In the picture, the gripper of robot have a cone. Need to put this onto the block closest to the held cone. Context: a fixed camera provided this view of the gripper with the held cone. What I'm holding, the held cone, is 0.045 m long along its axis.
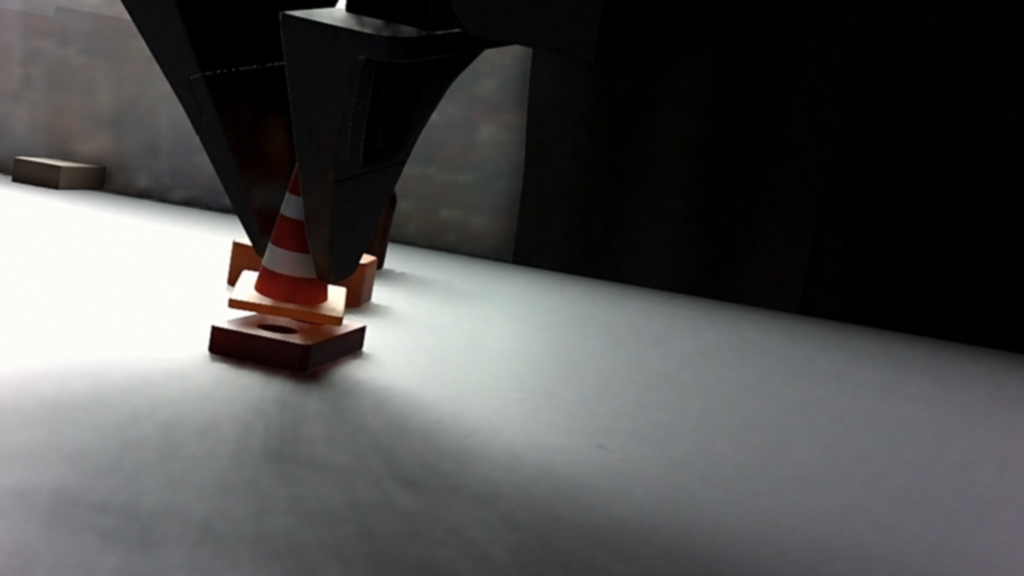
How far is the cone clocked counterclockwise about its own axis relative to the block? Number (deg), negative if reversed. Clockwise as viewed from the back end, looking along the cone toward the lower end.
19
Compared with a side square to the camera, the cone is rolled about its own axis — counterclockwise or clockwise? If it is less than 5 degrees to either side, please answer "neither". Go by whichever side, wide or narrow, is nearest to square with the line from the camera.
neither
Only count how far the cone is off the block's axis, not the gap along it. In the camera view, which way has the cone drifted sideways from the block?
To the left
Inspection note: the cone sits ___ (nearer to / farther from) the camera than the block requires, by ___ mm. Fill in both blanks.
Farther from, 5.2 mm
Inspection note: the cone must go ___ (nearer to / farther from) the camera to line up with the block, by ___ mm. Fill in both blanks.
Nearer to, 5.2 mm
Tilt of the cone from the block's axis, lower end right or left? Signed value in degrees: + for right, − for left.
-1
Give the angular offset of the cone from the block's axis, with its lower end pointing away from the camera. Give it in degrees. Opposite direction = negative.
8
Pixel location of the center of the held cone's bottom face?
(289, 302)
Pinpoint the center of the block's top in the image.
(294, 324)
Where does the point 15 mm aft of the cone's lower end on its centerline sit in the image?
(299, 246)
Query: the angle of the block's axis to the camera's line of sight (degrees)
80
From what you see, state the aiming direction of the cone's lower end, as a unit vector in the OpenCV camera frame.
[-0.21, 0.95, 0.24]
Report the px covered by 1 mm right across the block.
4.0
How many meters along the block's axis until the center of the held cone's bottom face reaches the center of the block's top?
0.0046 m
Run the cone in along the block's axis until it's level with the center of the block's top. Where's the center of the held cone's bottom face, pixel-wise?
(287, 319)
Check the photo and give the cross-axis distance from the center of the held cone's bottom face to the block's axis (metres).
0.0056
